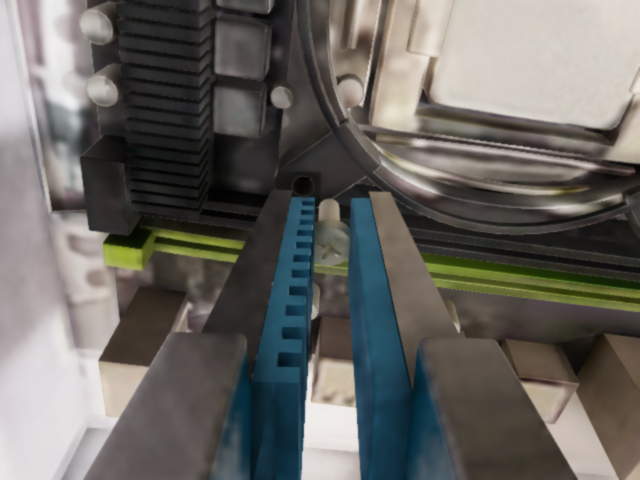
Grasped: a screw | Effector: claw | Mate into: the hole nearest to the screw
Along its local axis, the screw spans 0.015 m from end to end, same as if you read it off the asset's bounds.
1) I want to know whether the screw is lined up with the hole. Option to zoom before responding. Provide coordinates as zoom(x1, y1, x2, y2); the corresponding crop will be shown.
zoom(270, 160, 400, 290)
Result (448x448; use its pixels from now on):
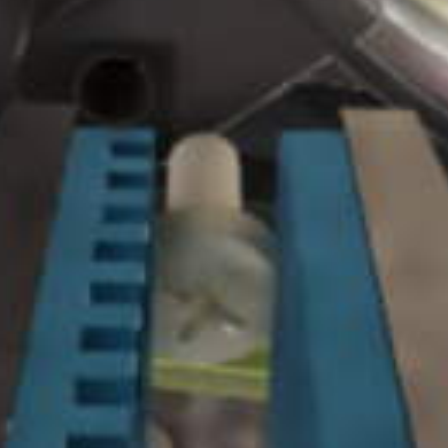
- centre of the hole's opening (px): (114, 90)
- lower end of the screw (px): (203, 160)
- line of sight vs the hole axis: 27 degrees
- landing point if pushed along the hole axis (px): (205, 123)
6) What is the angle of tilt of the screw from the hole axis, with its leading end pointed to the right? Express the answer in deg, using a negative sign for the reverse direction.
-1
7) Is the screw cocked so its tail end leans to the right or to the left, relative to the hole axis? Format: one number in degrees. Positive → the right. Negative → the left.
1
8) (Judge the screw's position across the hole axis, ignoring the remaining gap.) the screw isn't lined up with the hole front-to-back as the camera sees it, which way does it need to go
forward, toward the camera
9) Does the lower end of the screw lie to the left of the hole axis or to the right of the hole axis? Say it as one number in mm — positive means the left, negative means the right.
-5
